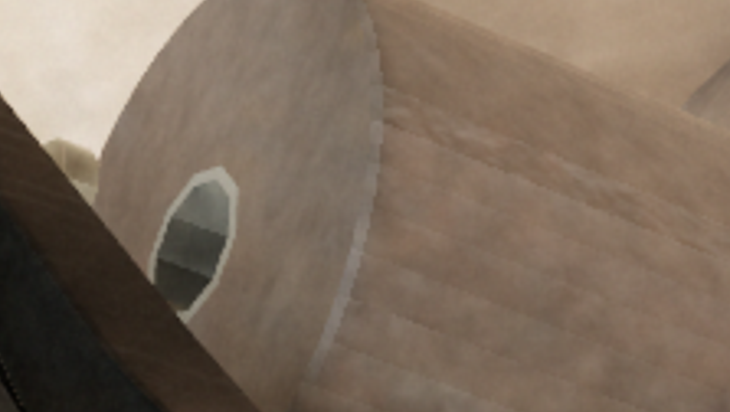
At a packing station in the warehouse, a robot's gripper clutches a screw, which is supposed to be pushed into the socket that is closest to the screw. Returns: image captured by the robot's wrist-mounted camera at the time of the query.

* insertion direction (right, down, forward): [0.89, 0.37, 0.25]
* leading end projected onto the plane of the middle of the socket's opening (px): (227, 254)
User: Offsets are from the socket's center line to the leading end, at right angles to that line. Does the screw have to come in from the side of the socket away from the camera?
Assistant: No
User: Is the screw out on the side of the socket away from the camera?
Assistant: No
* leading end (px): (78, 197)
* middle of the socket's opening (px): (191, 246)
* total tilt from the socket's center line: 2 deg
